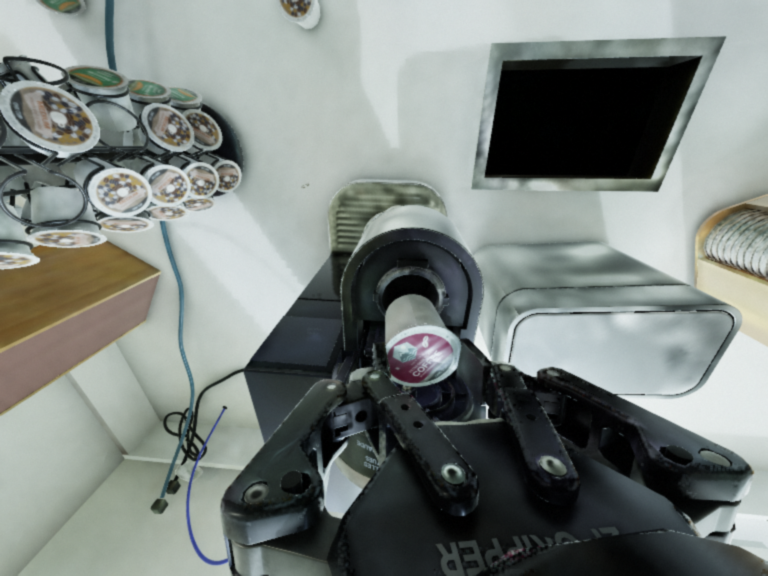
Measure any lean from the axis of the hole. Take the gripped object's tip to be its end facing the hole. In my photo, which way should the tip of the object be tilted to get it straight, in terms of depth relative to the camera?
Away from the camera

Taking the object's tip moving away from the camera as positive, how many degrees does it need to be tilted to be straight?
3°

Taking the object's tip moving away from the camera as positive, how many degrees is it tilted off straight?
-3°

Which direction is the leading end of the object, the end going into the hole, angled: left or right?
left
